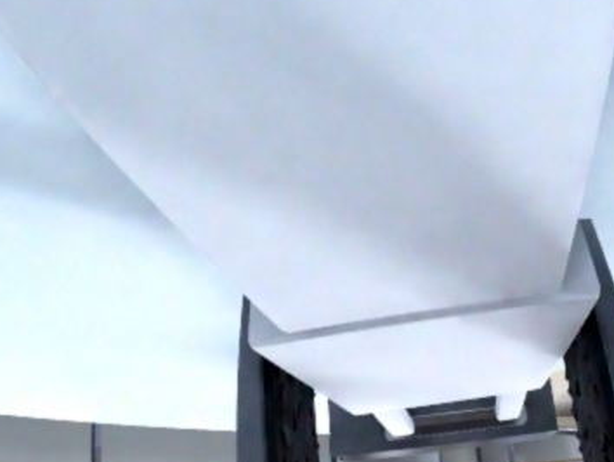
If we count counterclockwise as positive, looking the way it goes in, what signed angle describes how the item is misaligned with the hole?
2°
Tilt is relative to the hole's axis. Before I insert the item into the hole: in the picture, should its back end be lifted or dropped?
Dropped
